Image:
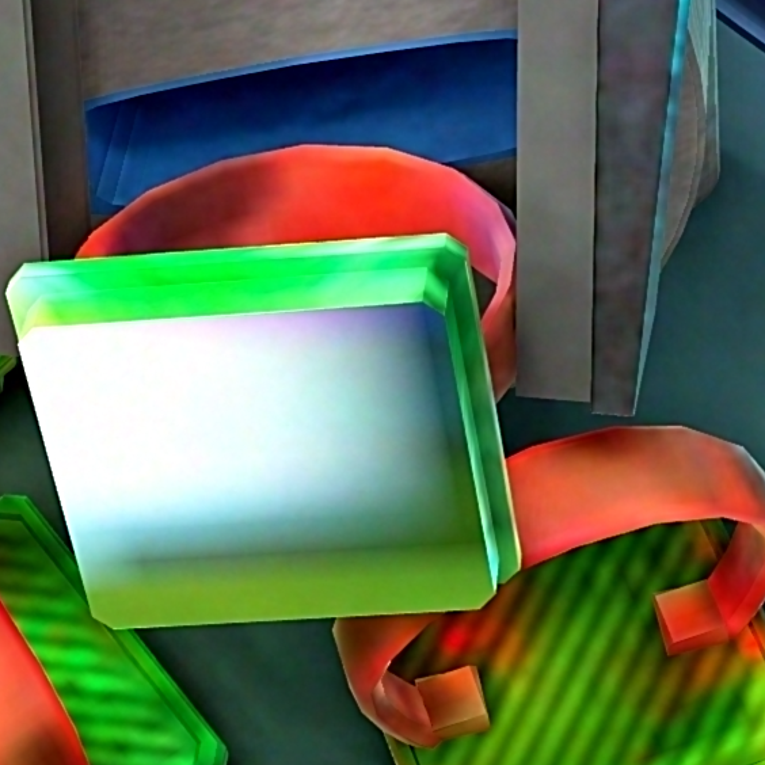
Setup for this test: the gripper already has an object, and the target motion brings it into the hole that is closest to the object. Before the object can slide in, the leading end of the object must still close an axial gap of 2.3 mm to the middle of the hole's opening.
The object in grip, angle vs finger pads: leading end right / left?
left
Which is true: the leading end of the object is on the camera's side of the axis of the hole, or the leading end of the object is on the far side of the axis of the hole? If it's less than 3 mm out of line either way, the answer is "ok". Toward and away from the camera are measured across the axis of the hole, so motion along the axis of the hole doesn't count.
far side
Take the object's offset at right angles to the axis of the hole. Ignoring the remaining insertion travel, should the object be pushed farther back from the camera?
No.
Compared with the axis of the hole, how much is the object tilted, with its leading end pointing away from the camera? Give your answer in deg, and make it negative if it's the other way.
1
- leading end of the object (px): [316, 185]
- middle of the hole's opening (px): [316, 124]
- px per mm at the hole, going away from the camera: 7.7
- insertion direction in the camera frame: [0.08, -0.61, 0.79]
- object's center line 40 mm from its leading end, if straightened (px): [270, 426]
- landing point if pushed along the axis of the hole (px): [318, 172]
